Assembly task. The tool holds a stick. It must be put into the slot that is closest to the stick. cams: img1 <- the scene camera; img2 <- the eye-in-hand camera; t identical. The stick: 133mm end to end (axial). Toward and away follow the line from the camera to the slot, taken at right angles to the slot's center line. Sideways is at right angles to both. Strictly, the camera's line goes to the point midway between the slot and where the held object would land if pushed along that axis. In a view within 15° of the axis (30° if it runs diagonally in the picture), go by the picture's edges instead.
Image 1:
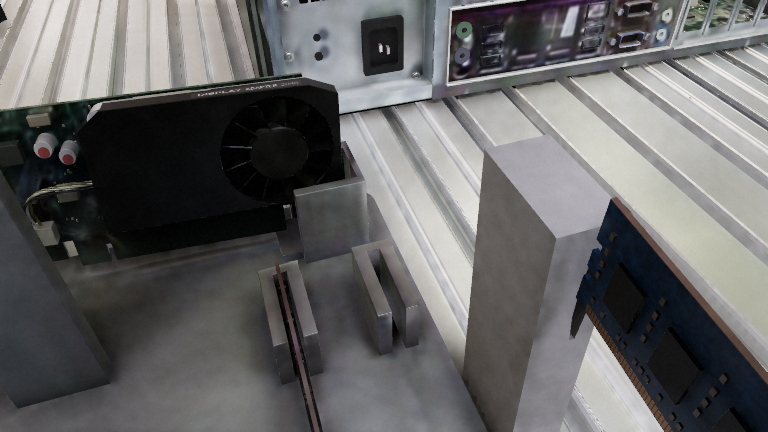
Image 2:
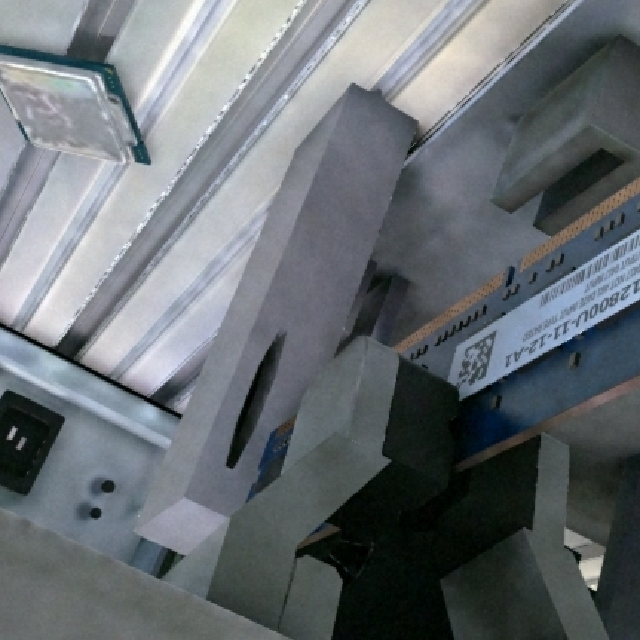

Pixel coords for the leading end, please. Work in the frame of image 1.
[594, 251]
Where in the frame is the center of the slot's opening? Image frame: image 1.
[583, 300]
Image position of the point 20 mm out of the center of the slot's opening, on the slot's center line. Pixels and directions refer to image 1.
[636, 369]
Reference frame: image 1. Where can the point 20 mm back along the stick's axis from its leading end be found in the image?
[653, 331]
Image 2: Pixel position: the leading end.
[248, 505]
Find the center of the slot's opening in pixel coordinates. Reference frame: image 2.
[257, 396]
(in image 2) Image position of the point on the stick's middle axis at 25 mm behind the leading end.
[308, 469]
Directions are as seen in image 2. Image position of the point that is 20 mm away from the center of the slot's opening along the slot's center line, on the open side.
[297, 364]
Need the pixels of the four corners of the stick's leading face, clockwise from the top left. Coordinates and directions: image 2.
[270, 431], [277, 435], [223, 585], [216, 582]
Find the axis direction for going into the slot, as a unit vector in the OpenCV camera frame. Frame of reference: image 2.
[-0.43, 0.35, 0.83]
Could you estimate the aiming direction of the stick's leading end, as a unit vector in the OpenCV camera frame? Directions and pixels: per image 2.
[-0.47, 0.39, 0.79]
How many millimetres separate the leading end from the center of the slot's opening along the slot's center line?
4.1 mm
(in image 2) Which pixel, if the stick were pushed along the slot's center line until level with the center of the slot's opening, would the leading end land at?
[240, 510]
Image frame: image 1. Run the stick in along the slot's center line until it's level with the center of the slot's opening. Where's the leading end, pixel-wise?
[583, 238]
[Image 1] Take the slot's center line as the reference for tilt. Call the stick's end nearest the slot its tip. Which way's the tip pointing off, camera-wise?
Toward the camera.
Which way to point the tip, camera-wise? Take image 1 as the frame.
Away from the camera.
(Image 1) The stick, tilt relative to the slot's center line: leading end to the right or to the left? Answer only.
right
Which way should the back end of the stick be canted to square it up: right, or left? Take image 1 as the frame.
It should be canted right.
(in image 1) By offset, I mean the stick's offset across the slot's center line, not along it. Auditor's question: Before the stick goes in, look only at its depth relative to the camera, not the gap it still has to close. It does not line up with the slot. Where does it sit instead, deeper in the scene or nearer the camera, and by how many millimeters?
Nearer the camera, 20.5 mm
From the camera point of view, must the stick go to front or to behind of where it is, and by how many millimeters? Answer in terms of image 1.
To behind, 20.5 mm
